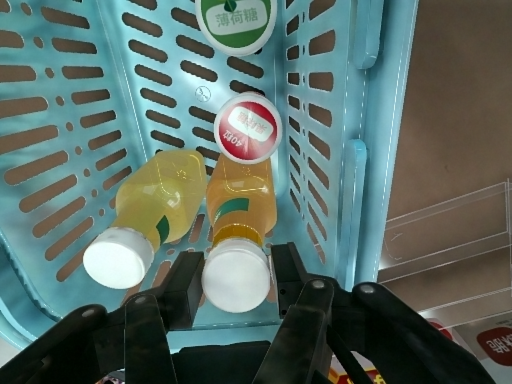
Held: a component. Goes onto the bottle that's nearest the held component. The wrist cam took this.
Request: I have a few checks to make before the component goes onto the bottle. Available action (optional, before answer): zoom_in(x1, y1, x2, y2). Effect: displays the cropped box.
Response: zoom_in(200, 190, 320, 310)
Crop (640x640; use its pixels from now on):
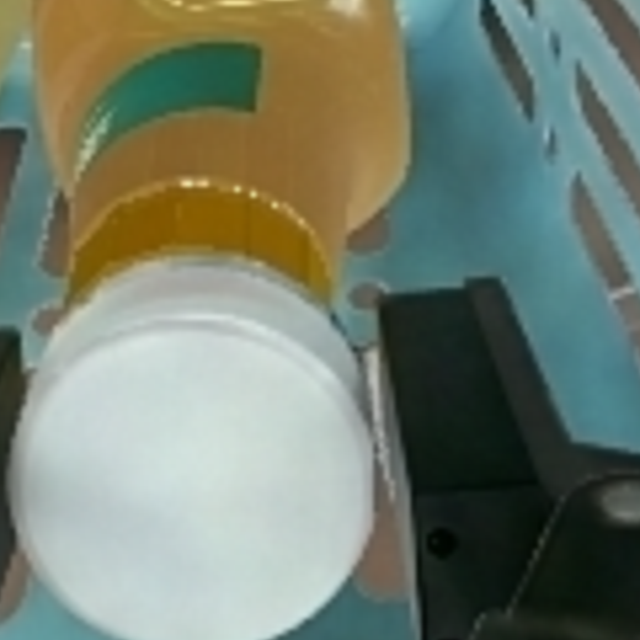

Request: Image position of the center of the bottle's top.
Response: (193, 360)

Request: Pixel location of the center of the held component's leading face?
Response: (201, 415)

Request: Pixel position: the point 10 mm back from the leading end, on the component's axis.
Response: (196, 458)

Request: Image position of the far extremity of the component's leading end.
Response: (183, 571)

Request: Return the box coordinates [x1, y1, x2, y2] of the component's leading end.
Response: [30, 253, 371, 571]

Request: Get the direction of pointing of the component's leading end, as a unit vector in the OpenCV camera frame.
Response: [-0.02, -0.17, 0.98]

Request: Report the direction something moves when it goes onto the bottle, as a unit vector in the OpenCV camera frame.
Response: [0.01, -0.42, 0.91]

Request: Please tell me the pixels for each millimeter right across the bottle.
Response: 8.5

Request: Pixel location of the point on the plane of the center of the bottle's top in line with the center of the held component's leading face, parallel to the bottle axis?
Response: (205, 373)

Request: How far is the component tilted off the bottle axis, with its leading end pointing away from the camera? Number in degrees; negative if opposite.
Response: +15

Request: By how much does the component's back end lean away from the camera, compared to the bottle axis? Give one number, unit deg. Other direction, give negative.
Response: -15

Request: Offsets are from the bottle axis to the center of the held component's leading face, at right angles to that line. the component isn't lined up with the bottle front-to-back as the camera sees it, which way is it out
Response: back, away from the camera
